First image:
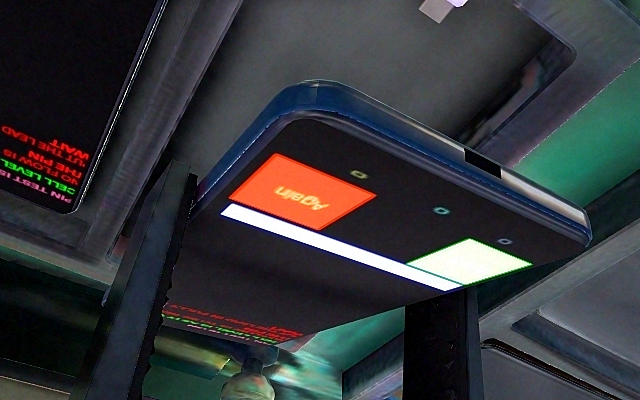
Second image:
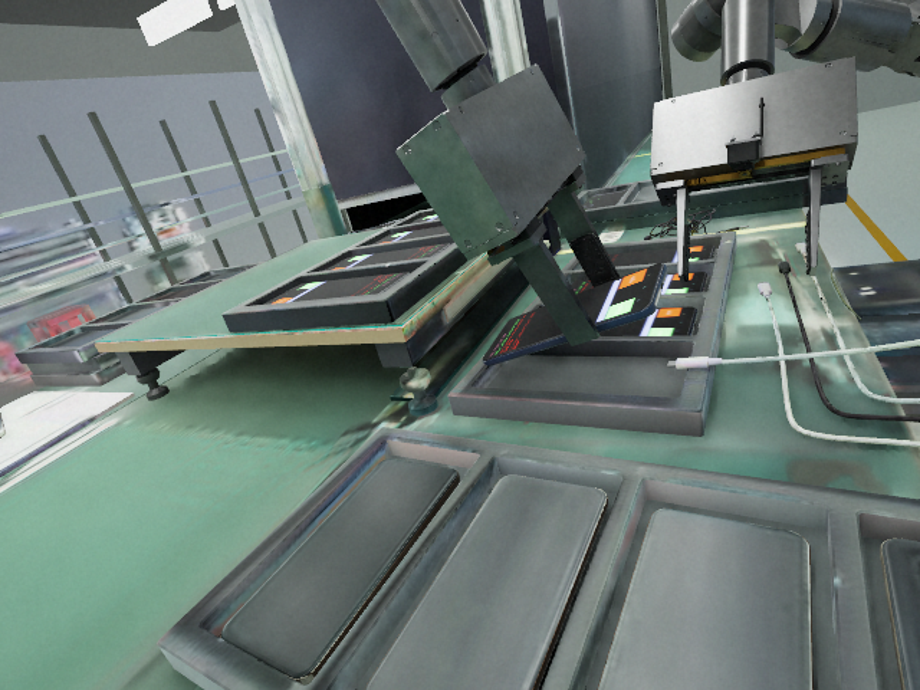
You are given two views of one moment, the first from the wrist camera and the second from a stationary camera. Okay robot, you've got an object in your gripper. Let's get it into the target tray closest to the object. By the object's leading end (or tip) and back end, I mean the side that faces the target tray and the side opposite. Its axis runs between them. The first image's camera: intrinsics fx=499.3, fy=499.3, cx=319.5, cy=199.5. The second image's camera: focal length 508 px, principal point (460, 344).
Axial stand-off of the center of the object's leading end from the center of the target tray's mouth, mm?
39.6 mm

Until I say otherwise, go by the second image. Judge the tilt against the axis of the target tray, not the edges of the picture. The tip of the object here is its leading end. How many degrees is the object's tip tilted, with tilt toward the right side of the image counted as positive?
20°

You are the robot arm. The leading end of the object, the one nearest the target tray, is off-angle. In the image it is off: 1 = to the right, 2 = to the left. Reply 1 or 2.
1

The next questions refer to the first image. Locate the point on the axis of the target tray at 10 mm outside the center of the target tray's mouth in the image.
(293, 196)

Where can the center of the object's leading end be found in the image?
(277, 261)

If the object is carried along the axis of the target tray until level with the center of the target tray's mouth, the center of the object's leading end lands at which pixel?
(288, 178)

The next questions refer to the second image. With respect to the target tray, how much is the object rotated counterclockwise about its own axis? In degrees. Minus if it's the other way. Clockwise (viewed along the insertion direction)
-1

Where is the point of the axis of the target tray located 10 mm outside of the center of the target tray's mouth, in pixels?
(577, 354)

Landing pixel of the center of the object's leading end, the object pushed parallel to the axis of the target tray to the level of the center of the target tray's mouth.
(578, 363)

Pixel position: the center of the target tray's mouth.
(579, 364)

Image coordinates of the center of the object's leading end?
(571, 322)

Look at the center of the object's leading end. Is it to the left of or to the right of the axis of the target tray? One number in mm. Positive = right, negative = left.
-0.7

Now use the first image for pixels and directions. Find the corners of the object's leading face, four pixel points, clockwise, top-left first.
(307, 56), (599, 209), (267, 329), (105, 289)

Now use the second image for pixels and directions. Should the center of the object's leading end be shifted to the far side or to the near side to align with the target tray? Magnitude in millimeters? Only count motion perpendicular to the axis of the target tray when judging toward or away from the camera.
2.3 mm to the near side

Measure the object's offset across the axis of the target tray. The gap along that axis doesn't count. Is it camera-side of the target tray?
No.

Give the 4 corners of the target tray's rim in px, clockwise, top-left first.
(509, 341), (695, 340), (680, 397), (469, 386)

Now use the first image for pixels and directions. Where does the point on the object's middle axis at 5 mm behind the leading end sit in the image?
(275, 277)

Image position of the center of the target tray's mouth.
(295, 178)

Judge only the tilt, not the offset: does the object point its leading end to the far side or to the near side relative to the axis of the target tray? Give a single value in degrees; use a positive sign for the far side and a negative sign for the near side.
-19

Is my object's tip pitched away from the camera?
No.
